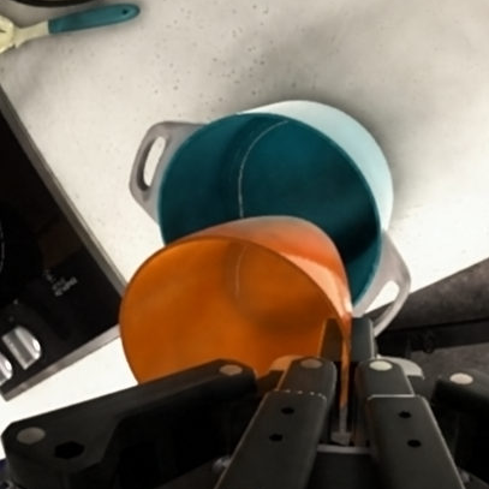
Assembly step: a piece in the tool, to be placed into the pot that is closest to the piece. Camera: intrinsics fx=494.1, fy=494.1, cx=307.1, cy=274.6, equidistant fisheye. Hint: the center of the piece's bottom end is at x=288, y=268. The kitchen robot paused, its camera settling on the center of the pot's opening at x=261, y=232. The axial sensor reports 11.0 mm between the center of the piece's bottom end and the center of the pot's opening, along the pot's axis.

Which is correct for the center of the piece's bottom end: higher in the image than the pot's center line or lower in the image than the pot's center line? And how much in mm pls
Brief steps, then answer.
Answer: Leading end at x=288, y=268, pot at x=261, y=232
Gap along the axis ≈ 11.0 mm
Pushed straight in, it lands at x=295, y=258
Its miss has a component of 22.6 px down in the image
Scale that way ≈ 1.96 px/mm
Offset = 22.6 / 1.96 = 11.5 mm
Answer: lower, 11.5 mm

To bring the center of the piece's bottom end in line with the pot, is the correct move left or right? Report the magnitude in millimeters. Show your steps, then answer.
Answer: Leading end at x=288, y=268, pot at x=261, y=232
Gap along the axis ≈ 11.0 mm
Pushed straight in, it lands at x=295, y=258
Its miss has a component of 33.6 px right
Scale that way ≈ 2.03 px/mm
Offset = 33.6 / 2.03 = 16.6 mm
Answer: left, 16.6 mm

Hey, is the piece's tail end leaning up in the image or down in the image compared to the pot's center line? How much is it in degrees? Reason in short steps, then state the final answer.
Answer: Leading end at x=288, y=268
50 mm back along its center line: x=254, y=315
If it were straight, that would be at x=247, y=325
The difference has a component of 10.3 px up in the image
At about 2.35 px/mm, that's 10.3 / 2.35 = 4.4 mm
Its tail end leans asin(4.4 / 50) = 5° that way, so its leading end points down in the image
Answer: up, 5 degrees

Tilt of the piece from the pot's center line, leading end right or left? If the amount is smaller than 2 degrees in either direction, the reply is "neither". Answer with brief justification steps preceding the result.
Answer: Leading end at x=288, y=268
50 mm back along its center line: x=254, y=315
If it were straight, that would be at x=247, y=325
The difference has a component of 7.6 px right
At about 2.59 px/mm, that's 7.6 / 2.59 = 2.9 mm
Its tail end leans asin(2.9 / 50) = 3° that way, so its leading end points left
Answer: left

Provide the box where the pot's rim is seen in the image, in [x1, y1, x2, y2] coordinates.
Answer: [161, 116, 377, 332]

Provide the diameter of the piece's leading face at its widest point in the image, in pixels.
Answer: 109 px

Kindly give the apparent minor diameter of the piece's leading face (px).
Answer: 99 px

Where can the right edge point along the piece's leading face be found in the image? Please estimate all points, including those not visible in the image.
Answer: x=342, y=273

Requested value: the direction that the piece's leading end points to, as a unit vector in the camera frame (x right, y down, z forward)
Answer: [0.21, -0.35, 0.91]
